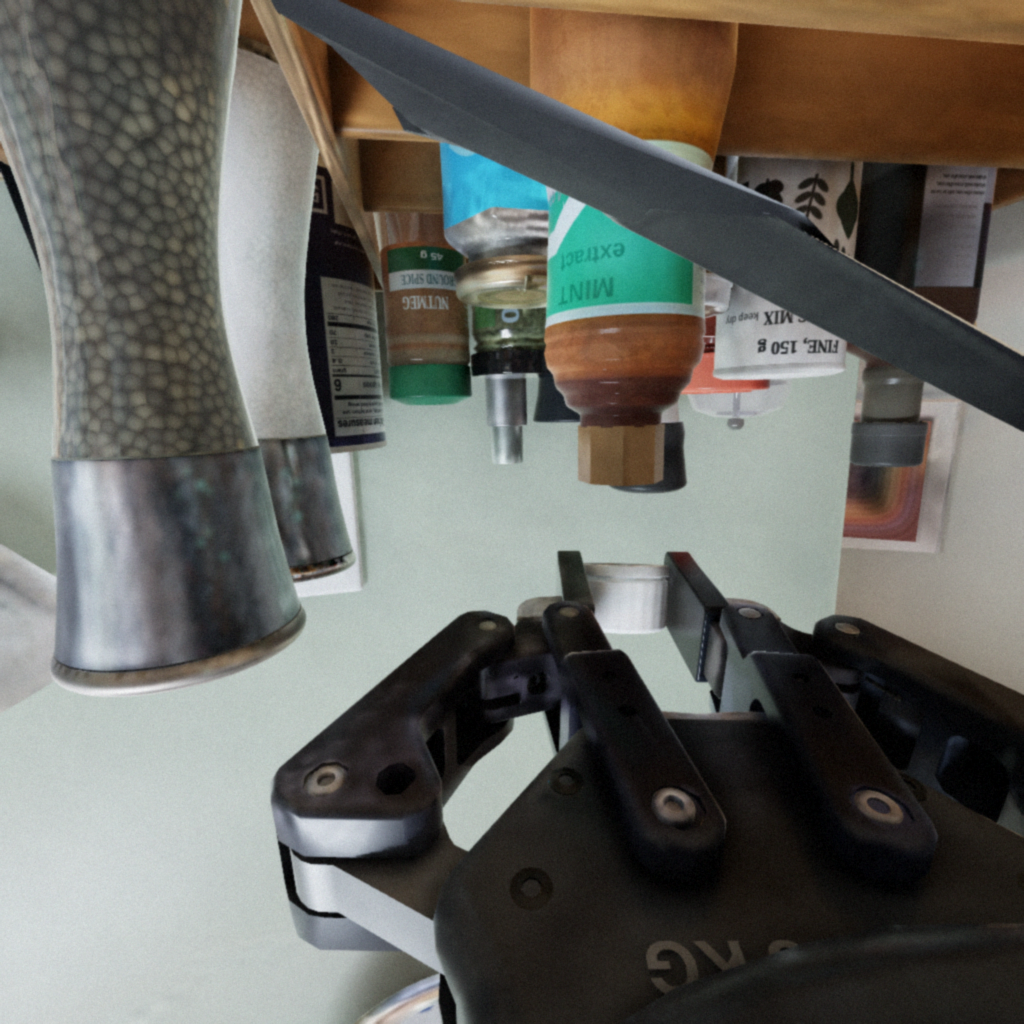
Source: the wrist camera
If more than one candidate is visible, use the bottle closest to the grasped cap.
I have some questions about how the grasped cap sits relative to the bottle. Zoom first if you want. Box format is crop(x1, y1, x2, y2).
crop(510, 400, 770, 660)
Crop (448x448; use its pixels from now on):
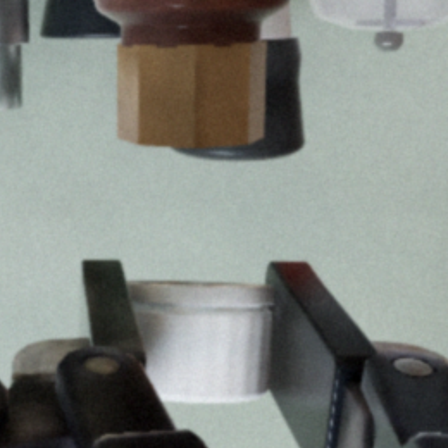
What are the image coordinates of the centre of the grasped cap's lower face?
(188, 283)
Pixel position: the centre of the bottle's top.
(189, 137)
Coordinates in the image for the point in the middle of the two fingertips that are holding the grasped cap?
(187, 310)
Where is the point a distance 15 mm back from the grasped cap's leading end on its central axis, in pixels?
(188, 367)
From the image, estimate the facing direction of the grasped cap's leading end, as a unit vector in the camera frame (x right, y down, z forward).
[0.02, -1.00, 0.07]
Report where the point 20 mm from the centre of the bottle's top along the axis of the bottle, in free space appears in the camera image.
(188, 249)
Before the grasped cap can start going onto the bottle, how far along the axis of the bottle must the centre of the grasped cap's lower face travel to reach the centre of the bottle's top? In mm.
26.6 mm
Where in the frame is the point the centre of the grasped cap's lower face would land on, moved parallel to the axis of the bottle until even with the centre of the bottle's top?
(190, 136)
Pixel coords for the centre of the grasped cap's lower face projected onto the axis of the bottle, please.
(187, 285)
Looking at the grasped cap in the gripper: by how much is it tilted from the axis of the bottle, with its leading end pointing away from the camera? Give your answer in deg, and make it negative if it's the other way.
15
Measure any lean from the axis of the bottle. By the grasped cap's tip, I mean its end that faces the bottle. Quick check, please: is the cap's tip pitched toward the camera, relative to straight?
No
